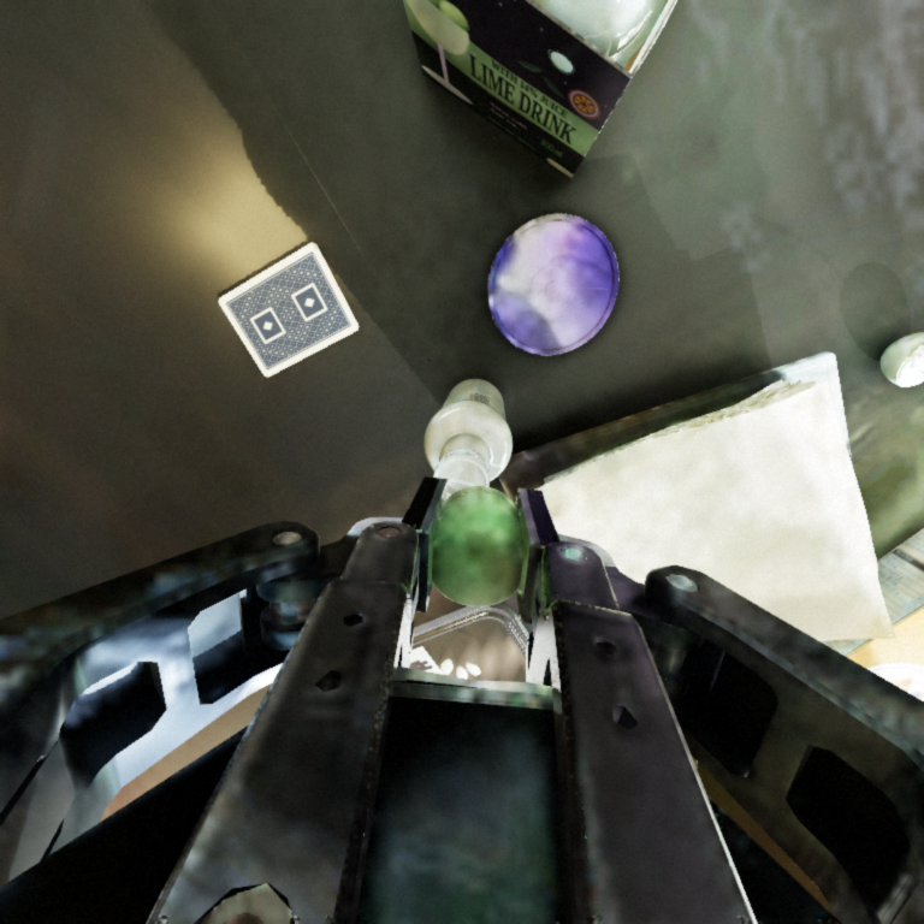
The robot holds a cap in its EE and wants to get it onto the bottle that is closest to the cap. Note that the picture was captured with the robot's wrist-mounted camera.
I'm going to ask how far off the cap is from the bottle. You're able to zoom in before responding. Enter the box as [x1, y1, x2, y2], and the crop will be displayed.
[340, 370, 590, 620]
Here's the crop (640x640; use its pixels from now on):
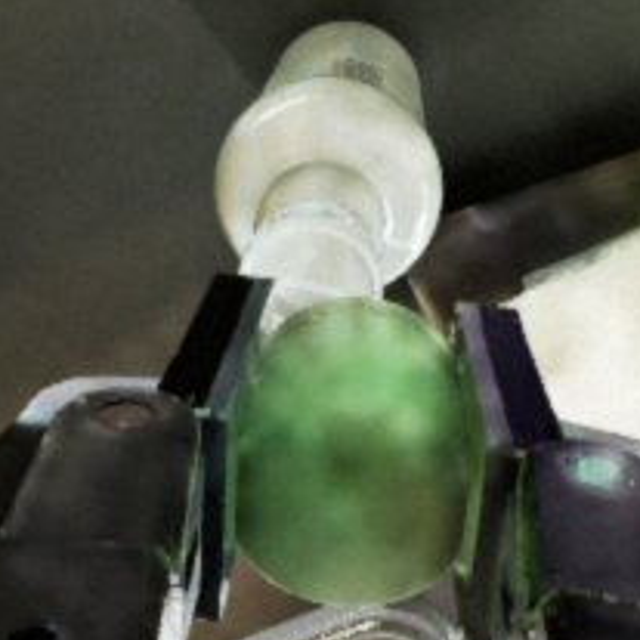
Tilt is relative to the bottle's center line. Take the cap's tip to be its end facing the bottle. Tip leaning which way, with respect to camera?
Toward the camera.
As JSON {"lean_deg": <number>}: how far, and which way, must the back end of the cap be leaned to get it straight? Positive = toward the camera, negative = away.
{"lean_deg": 4.4}
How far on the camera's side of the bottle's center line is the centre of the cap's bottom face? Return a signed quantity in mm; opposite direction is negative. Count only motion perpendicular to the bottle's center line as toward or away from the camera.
9.4
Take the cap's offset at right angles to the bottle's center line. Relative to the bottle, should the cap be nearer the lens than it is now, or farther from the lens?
Farther
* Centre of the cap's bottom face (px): (357, 386)
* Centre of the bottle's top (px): (299, 339)
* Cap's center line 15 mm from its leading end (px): (350, 468)
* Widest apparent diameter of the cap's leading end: 209 px
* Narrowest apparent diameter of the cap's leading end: 172 px
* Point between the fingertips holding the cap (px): (358, 365)
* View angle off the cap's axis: 35.0°
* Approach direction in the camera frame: [0.08, -0.37, 0.93]
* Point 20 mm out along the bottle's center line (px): (286, 411)
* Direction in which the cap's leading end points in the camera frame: [0.09, -0.44, 0.89]
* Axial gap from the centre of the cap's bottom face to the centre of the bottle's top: 27.3 mm
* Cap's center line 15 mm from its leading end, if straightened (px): (352, 459)
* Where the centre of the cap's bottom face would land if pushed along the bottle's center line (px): (363, 289)
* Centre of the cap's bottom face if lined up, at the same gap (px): (280, 443)
